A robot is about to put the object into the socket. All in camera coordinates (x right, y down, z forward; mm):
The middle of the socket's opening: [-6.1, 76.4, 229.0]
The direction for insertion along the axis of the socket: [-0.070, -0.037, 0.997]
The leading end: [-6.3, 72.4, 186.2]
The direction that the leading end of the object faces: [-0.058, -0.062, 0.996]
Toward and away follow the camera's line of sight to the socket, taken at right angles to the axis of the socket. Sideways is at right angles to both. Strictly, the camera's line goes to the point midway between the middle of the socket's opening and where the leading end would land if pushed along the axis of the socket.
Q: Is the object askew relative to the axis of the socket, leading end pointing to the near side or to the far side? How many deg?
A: 1° to the near side

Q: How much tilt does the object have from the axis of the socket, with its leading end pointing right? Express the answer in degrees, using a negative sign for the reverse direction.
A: 1

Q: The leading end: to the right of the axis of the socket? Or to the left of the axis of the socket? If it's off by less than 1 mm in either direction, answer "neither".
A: left

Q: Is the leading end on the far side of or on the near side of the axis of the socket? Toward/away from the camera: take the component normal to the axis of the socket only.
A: near side
